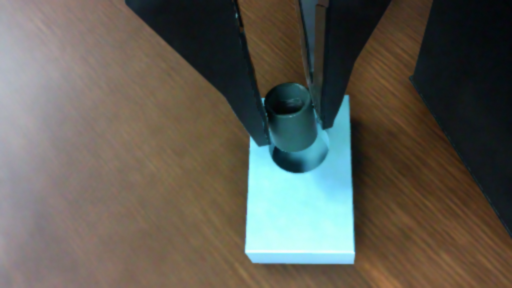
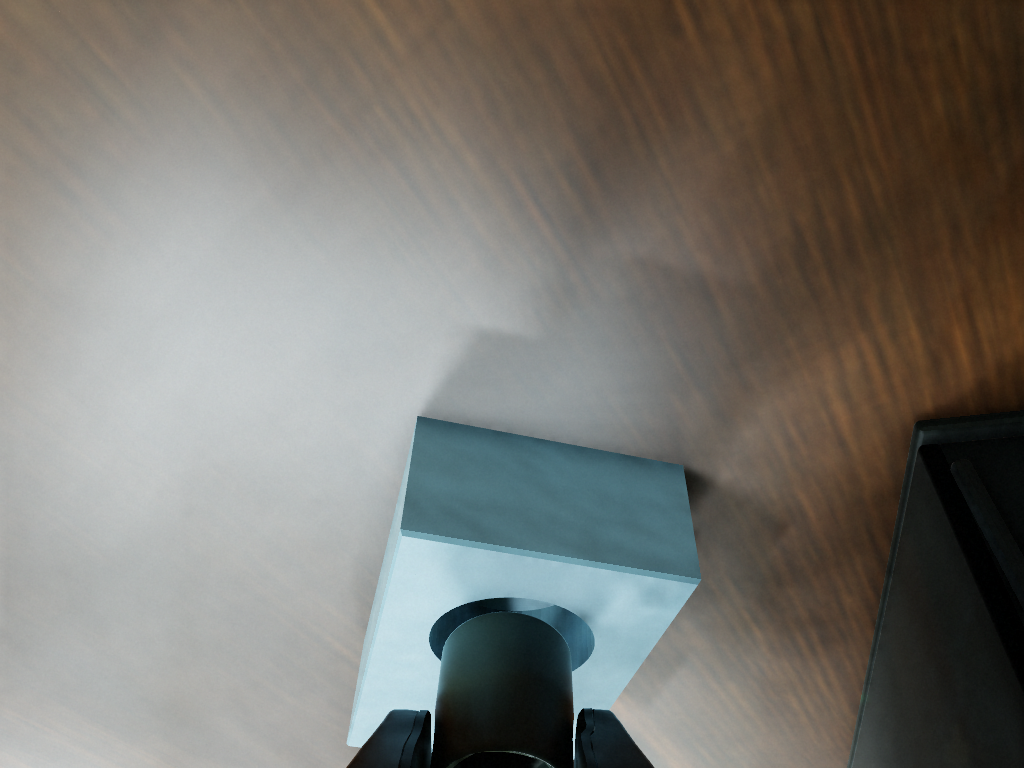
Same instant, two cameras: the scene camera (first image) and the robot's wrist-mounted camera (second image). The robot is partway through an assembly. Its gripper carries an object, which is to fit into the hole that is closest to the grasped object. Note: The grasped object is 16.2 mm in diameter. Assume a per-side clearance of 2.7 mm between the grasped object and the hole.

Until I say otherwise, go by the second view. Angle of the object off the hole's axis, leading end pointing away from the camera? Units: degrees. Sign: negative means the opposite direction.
15

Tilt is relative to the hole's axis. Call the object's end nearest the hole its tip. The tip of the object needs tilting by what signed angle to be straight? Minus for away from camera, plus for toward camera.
+15°

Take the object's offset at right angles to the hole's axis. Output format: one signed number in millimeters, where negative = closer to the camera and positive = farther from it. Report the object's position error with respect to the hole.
-2
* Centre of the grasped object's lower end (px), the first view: x=294, y=135
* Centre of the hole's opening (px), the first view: x=298, y=144
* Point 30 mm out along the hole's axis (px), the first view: x=291, y=105
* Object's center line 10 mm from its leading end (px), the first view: x=291, y=116
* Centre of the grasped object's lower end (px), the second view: x=506, y=657
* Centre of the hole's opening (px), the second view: x=511, y=643
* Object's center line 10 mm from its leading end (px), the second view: x=504, y=723
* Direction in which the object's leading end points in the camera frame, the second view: [0.02, -0.47, 0.88]
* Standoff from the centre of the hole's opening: 3 mm
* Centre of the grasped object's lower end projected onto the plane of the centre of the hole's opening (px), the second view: x=507, y=633
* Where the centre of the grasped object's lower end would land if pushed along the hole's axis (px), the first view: x=295, y=138
